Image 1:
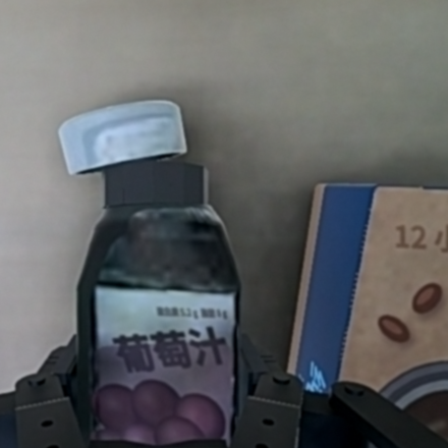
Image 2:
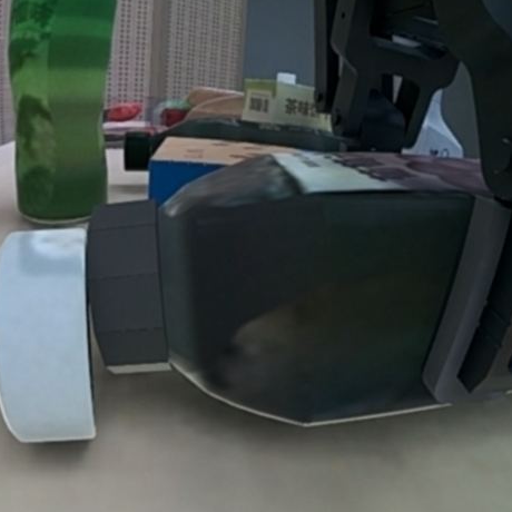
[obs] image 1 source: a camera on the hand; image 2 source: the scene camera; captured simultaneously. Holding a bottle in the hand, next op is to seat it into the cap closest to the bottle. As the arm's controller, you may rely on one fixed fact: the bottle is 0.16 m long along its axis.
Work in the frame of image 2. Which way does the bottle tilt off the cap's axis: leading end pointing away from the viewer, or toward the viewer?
Away
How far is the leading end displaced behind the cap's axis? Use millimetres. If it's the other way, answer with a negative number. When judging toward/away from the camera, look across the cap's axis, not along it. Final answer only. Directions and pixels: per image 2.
5
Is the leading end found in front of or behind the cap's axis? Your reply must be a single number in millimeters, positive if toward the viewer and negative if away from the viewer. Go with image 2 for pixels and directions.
-5
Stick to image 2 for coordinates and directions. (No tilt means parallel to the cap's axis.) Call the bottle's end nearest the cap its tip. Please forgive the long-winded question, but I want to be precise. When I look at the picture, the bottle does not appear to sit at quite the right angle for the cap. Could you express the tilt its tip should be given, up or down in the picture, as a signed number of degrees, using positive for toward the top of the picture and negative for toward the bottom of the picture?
+3°
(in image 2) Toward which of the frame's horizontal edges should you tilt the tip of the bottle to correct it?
Toward the top edge
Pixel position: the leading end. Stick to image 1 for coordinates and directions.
(154, 171)
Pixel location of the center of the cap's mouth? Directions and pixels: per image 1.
(128, 163)
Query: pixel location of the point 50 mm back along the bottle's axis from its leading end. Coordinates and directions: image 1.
(156, 311)
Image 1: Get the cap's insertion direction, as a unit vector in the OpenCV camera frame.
[-0.18, -0.95, -0.26]
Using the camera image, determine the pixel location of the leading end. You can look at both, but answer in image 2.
(107, 288)
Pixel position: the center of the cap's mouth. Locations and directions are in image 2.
(88, 333)
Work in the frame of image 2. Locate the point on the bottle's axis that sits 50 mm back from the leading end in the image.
(332, 269)
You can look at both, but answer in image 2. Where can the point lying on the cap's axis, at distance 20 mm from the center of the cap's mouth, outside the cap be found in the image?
(183, 328)
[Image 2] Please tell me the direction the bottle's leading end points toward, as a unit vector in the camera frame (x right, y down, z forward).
[-0.99, 0.08, 0.05]
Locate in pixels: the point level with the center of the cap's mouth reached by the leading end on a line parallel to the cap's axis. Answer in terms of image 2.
(86, 289)
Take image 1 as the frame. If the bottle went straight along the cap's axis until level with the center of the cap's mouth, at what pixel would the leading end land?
(152, 157)
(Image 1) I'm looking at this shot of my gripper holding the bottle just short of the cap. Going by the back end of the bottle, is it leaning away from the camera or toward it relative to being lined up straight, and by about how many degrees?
Toward the camera, 8°
